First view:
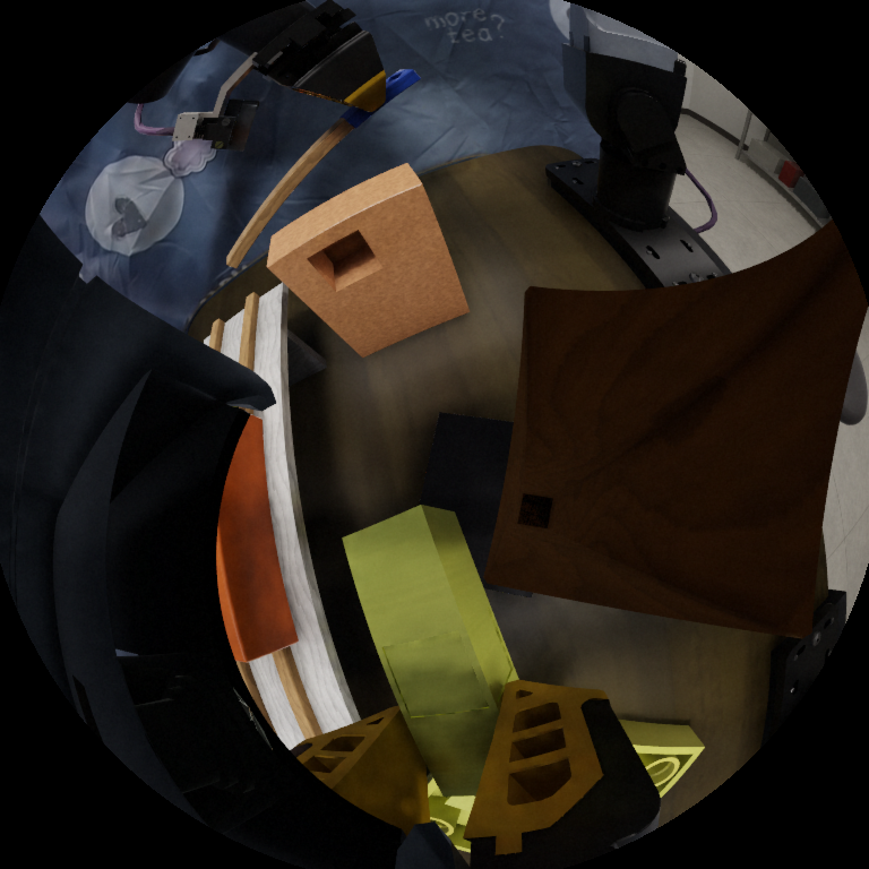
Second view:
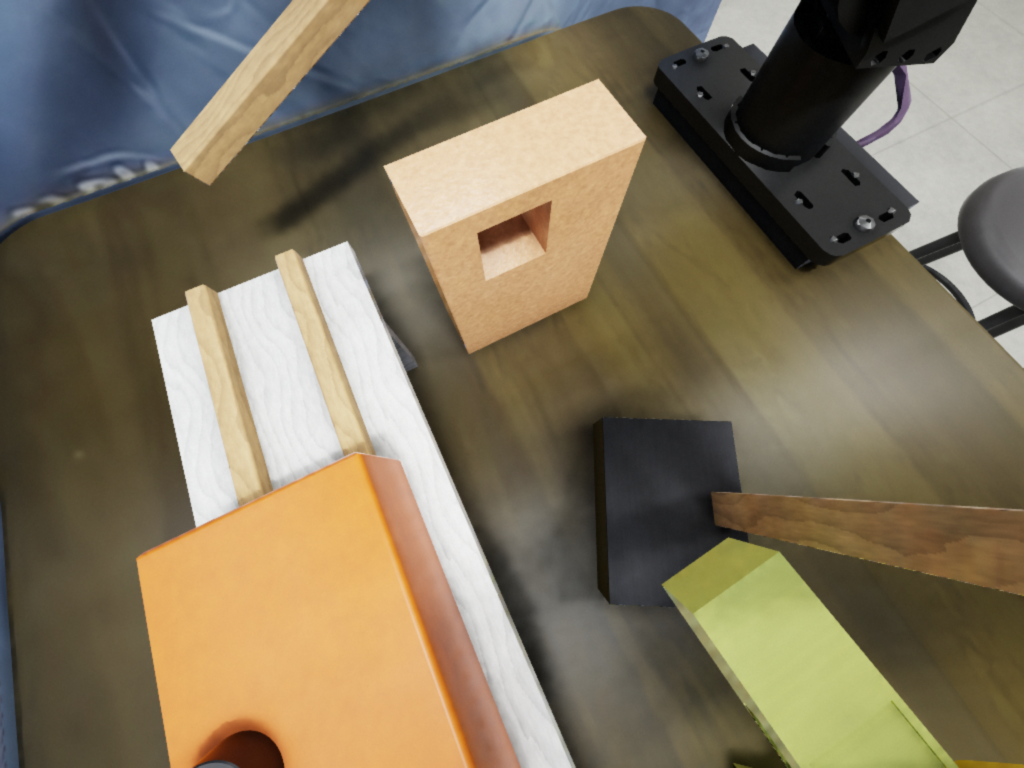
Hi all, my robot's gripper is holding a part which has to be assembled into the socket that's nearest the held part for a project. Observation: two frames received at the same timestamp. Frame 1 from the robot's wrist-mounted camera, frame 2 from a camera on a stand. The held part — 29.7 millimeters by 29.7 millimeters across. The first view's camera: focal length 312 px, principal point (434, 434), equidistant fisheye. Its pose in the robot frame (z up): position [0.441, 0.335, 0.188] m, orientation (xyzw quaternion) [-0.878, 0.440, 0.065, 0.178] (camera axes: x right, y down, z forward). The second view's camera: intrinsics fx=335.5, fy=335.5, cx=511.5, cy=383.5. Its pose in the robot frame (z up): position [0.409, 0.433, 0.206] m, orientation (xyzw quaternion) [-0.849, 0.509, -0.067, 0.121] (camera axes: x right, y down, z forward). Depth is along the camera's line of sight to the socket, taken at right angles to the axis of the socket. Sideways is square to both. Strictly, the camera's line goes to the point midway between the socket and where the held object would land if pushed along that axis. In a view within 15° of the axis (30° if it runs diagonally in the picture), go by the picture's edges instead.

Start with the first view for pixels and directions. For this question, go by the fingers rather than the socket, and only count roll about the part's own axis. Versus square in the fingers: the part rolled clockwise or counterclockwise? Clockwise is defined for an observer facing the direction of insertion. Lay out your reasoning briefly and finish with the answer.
Across its leading end, its midline runs from (367, 538) to (440, 508)
Square in the fingers, that would run from (365, 538) to (441, 509)
So it's rolled about 6° counterclockwise
Answer: Counterclockwise
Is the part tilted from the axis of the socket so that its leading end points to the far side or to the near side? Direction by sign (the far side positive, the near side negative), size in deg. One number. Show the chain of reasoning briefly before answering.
Leading end at (401, 524)
50 mm back along its center line: (450, 662)
If it were straight, that would be at (441, 659)
The difference has a component of 5.9 px to the near side
At about 1.02 px/mm, that's 5.9 / 1.02 = 5.8 mm
Its rear end leans asin(5.8 / 50) = 7° that way, so its leading end points to the far side
Answer: 7
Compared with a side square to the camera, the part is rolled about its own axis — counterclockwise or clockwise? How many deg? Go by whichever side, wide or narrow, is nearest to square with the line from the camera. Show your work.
Across its leading end, its midline runs from (367, 538) to (440, 508)
Square to the camera, that would run from (360, 537) to (443, 511)
So it's rolled about 26° counterclockwise
Answer: Counterclockwise, 26°
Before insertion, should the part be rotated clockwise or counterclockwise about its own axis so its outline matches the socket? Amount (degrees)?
Clockwise, 4°
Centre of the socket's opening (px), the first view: (346, 262)
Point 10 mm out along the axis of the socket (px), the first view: (347, 273)
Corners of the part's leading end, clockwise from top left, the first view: (341, 537), (420, 504), (454, 511), (388, 538)
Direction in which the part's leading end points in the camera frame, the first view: [-0.33, -0.84, 0.42]
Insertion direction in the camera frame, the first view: [-0.27, -0.91, 0.33]
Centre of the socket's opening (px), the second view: (515, 244)
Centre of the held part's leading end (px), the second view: (713, 570)
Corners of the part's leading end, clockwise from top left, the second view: (661, 584), (728, 537), (779, 551), (692, 613)
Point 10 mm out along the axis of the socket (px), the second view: (526, 262)
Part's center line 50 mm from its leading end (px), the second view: (847, 749)
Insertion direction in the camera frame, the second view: [-0.45, -0.86, 0.25]
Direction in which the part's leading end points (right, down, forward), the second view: [-0.53, -0.79, 0.32]
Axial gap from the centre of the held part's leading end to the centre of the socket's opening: 137.0 mm
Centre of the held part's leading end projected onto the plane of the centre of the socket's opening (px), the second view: (515, 244)
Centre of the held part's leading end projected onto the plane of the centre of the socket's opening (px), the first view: (346, 263)
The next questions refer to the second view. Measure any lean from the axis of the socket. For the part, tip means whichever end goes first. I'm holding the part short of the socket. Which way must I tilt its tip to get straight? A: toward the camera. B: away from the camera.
A
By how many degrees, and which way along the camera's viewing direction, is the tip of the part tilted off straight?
3° away from the camera
